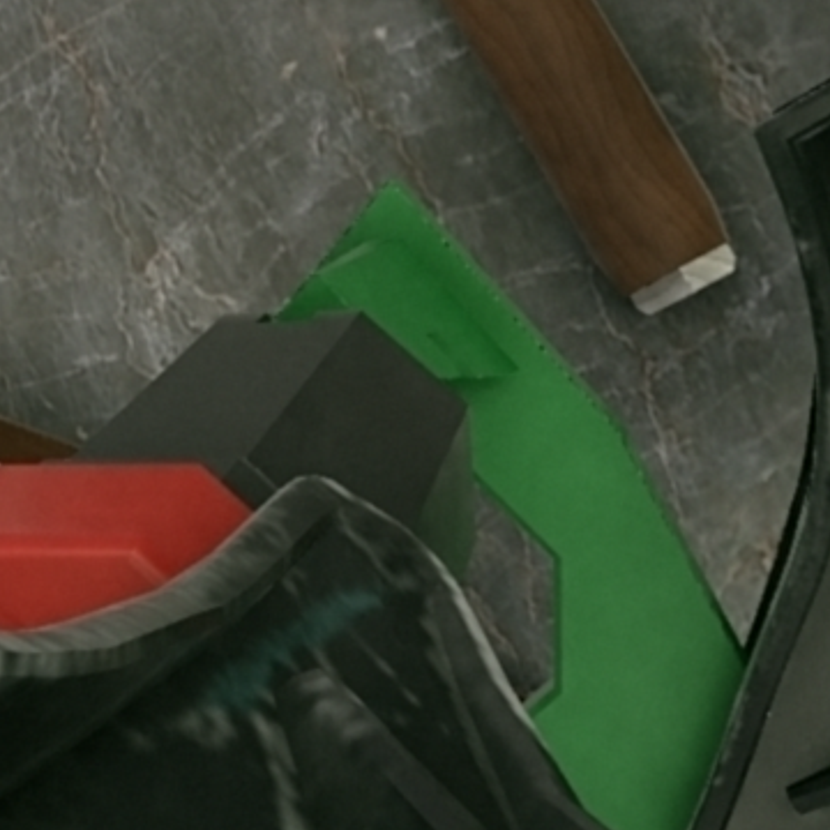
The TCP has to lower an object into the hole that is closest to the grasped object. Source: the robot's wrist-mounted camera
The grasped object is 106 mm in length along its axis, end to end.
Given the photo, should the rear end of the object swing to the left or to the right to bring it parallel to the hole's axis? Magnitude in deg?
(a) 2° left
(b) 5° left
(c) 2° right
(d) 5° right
b

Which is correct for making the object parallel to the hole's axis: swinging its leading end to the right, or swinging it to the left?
Right

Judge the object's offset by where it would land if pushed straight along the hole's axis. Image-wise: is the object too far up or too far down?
Too far up

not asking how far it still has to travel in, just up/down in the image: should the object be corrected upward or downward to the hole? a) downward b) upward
a

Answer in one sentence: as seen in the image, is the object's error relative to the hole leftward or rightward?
Its error is leftward.

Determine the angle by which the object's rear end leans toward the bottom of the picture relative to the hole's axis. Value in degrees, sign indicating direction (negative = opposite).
9
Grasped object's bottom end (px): [310, 463]
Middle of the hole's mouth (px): [394, 615]
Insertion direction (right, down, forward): [0.44, -0.12, 0.89]
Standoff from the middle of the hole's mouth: 38.7 mm
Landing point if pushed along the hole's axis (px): [388, 424]
